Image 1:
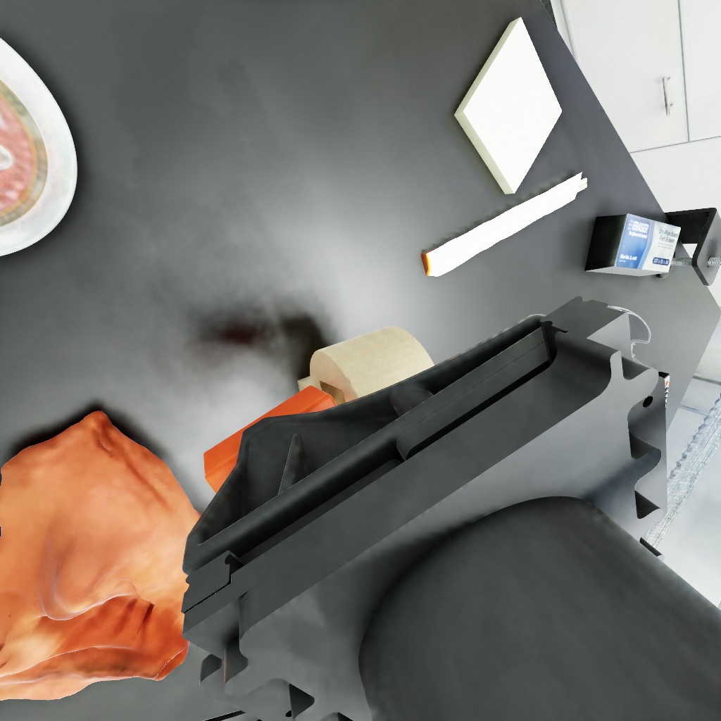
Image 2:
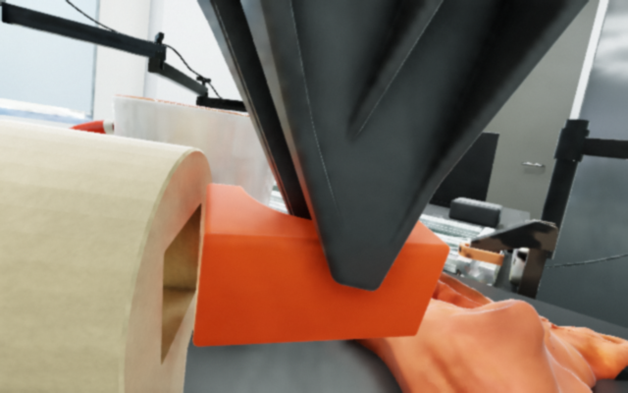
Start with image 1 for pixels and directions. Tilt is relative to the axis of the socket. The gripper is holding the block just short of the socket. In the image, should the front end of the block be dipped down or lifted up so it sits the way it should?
down
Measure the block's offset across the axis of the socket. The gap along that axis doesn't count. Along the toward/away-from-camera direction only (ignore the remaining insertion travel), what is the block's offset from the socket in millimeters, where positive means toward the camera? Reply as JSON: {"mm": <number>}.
{"mm": 8.9}
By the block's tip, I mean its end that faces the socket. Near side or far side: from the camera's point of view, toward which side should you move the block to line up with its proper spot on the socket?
Far side
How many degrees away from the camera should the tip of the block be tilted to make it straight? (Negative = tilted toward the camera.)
6°
